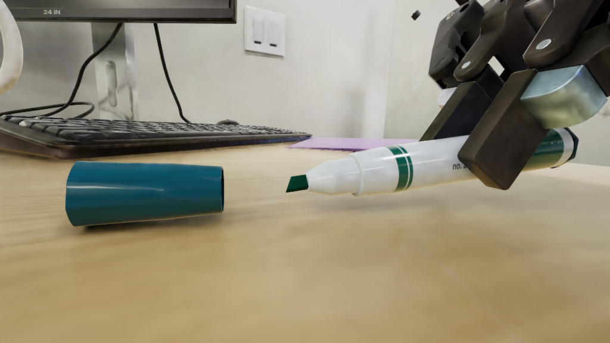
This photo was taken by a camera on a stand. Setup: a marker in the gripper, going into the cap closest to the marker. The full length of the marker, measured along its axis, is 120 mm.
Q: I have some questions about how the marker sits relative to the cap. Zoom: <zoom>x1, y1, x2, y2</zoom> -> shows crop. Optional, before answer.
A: <zoom>200, 80, 360, 240</zoom>
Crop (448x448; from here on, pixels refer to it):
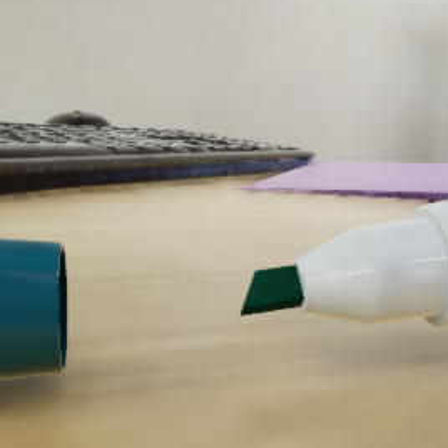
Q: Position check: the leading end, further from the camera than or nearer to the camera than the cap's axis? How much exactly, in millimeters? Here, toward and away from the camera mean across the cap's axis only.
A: Hard to tell from this view: probably between 0 mm and 11 mm further. A closer look or another angle would help.
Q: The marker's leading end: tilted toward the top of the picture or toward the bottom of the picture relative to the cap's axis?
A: Down
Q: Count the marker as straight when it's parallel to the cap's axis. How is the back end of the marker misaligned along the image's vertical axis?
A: Tilted up
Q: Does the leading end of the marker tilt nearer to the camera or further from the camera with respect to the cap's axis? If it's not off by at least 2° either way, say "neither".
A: neither
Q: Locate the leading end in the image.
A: [238, 302]
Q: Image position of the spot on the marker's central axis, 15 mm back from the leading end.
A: [358, 283]
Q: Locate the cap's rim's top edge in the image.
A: [62, 246]
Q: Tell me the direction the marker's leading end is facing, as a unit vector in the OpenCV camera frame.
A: [-0.96, 0.13, -0.24]
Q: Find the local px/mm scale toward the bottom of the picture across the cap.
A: 9.4
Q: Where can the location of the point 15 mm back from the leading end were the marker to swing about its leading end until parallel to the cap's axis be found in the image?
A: [359, 298]
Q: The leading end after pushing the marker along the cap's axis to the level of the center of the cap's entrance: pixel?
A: [65, 306]
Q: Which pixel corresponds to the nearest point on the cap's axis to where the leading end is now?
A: [244, 302]
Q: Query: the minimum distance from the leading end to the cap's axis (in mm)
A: 4
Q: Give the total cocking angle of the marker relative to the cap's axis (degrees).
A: 7.1
